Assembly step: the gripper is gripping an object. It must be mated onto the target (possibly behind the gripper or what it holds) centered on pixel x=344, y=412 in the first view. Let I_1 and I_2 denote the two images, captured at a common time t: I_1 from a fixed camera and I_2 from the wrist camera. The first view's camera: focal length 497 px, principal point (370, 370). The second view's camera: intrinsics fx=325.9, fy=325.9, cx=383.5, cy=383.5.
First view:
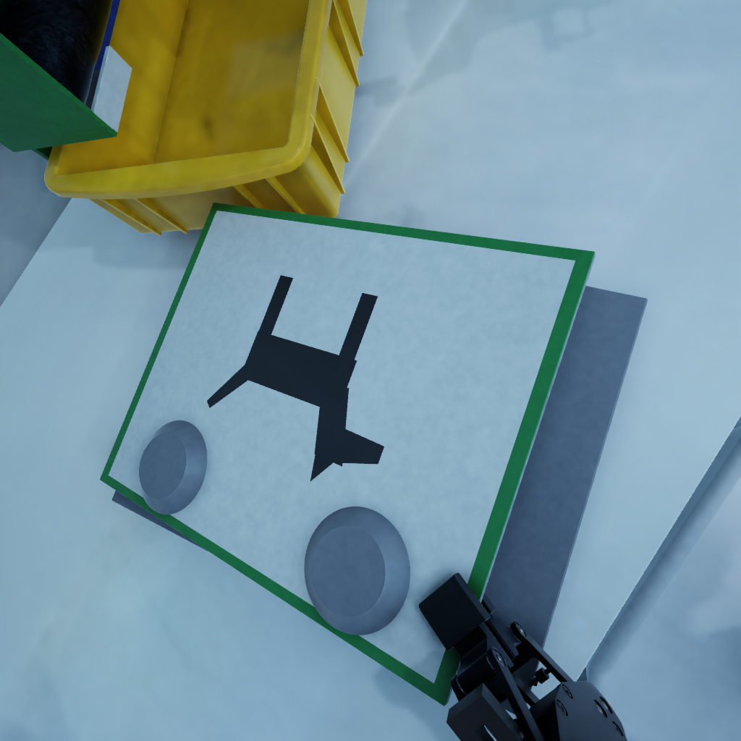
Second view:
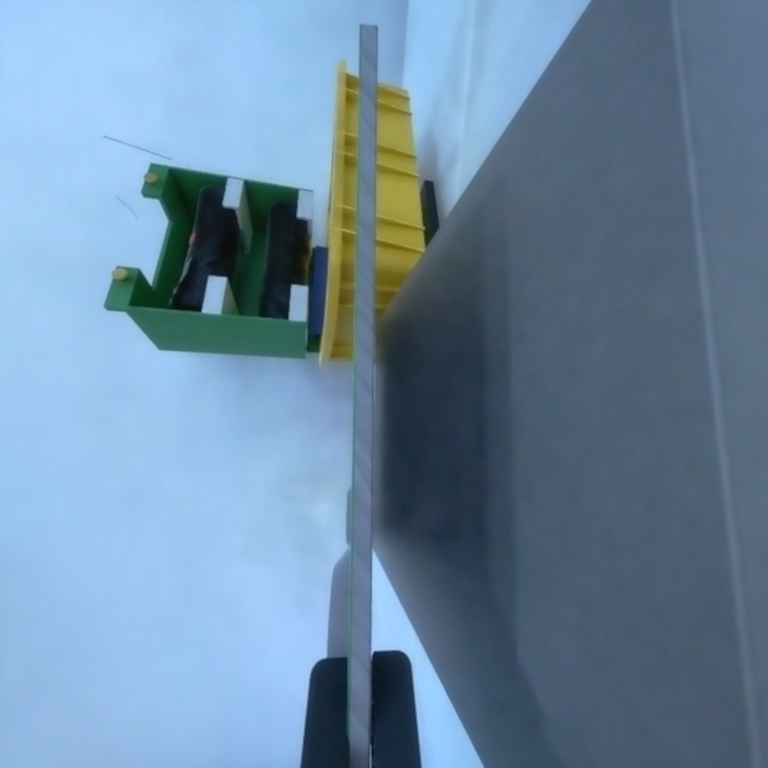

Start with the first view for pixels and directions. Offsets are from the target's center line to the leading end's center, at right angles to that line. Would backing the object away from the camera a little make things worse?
Yes
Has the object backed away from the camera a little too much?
Yes
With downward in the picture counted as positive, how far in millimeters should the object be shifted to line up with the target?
+3 mm
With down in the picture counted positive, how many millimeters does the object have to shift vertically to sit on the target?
3 mm
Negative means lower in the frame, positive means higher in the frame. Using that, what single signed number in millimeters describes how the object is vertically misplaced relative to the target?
+3 mm
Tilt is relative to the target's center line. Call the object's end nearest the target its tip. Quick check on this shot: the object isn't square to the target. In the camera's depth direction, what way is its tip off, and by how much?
Toward the camera, 9°
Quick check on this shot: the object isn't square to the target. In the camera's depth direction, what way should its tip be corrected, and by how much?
Away from the camera, 9°
